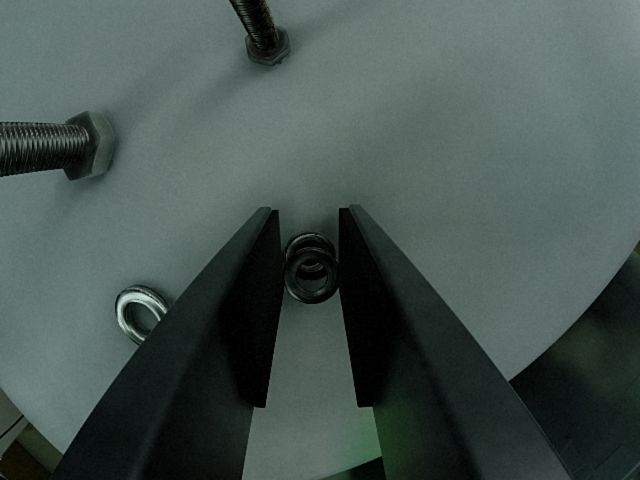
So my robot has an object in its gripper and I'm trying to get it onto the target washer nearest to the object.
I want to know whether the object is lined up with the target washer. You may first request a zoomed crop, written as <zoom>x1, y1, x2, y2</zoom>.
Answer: <zoom>260, 200, 380, 320</zoom>
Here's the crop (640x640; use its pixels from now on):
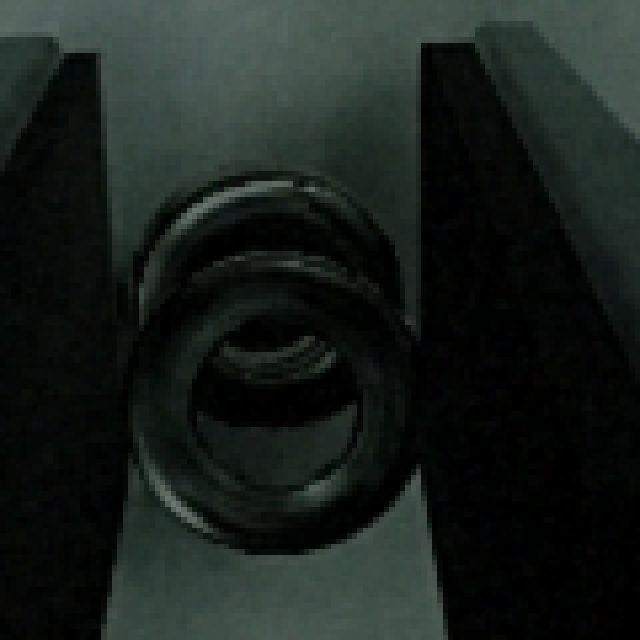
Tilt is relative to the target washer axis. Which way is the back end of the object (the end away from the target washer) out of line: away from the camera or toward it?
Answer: Toward it
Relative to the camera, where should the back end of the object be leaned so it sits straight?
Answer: Away from the camera
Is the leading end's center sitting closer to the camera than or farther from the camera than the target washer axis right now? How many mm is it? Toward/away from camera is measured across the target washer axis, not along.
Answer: 2.3 mm farther
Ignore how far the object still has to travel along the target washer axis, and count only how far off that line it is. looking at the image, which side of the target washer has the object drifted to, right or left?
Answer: right
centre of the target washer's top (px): (268, 307)
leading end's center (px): (276, 402)
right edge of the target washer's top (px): (405, 316)
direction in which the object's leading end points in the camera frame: [-0.02, -0.09, 1.00]
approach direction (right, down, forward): [-0.01, -0.26, 0.96]
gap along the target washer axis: 12.2 mm
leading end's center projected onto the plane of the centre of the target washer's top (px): (279, 337)
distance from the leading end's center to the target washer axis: 2.5 mm
